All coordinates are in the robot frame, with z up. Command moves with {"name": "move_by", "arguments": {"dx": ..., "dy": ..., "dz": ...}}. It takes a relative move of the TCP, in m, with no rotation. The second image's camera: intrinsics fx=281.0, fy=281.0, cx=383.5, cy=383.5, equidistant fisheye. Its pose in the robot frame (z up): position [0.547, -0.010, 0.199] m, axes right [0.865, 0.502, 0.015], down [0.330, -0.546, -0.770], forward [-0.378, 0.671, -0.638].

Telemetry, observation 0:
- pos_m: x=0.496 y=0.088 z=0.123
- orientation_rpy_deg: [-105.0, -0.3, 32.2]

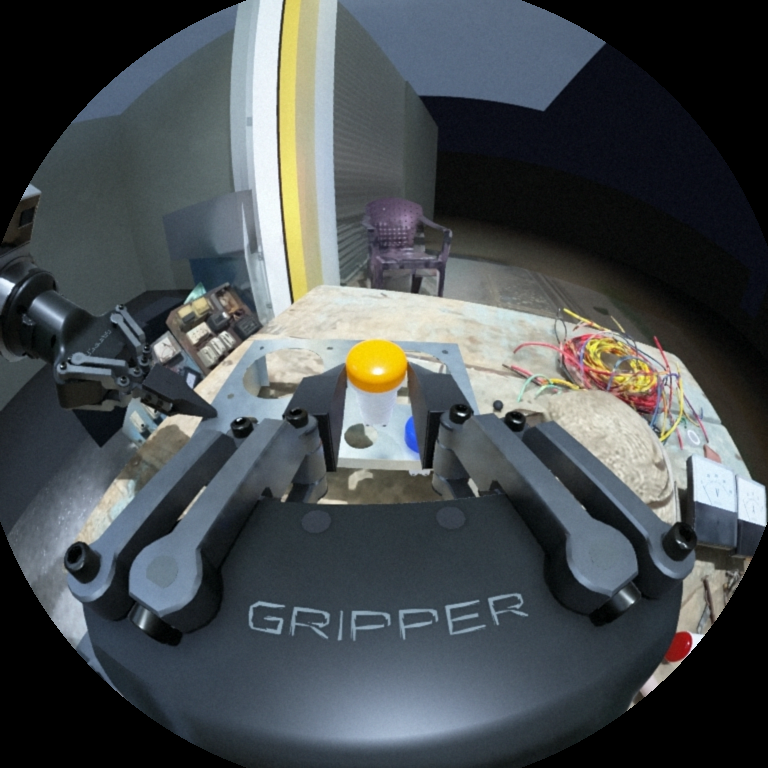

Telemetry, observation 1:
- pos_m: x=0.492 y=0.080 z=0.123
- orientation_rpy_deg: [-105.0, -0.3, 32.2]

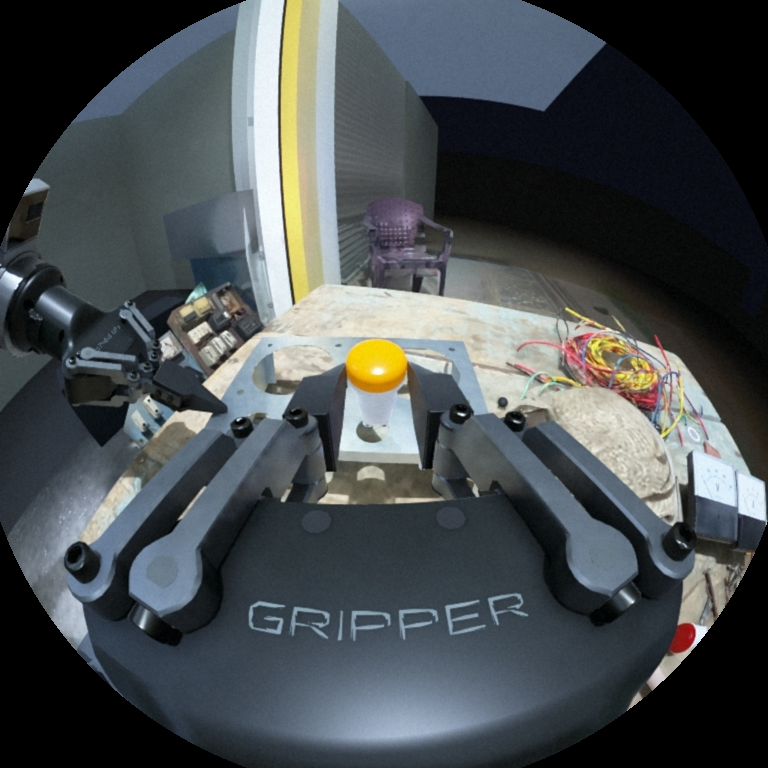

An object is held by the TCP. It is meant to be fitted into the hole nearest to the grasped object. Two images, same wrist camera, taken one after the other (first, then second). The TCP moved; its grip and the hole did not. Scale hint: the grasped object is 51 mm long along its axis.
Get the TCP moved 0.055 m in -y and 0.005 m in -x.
{"name": "move_by", "arguments": {"dx": -0.005, "dy": -0.055, "dz": 0.000}}
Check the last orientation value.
[-105.0, -0.3, 32.2]
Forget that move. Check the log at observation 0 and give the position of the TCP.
x=0.496 y=0.088 z=0.123
